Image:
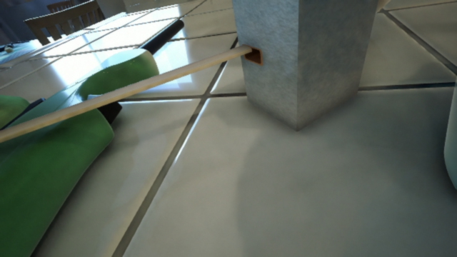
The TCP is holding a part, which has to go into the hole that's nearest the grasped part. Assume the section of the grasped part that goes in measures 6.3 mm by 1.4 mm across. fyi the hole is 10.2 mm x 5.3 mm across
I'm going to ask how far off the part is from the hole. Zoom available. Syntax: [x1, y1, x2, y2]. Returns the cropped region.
[150, 0, 280, 130]
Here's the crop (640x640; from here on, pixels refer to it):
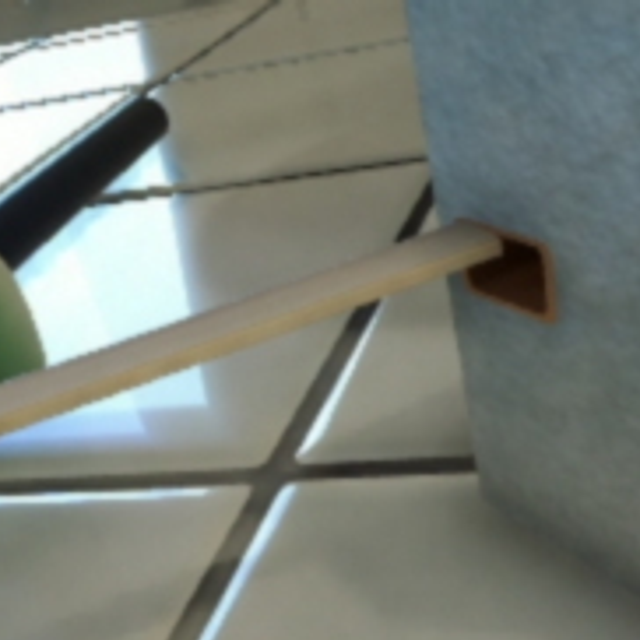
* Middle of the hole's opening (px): x=503, y=269
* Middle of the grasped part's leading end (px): x=482, y=236
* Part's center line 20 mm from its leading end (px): x=240, y=323
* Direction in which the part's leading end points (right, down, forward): [0.91, -0.39, 0.18]

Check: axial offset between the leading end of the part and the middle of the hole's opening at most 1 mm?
Yes
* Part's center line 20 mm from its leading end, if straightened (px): x=256, y=334
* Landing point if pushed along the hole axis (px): x=487, y=234

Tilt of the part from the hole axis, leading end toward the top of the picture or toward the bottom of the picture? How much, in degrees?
Down, 3.6 degrees

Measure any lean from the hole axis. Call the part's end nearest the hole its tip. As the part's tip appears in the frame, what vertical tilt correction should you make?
Tip tilted up

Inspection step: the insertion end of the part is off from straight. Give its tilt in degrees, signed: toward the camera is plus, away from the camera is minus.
9.2°

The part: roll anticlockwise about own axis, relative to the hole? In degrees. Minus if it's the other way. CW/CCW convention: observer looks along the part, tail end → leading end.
-0.3
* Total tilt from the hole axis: 9.9 degrees
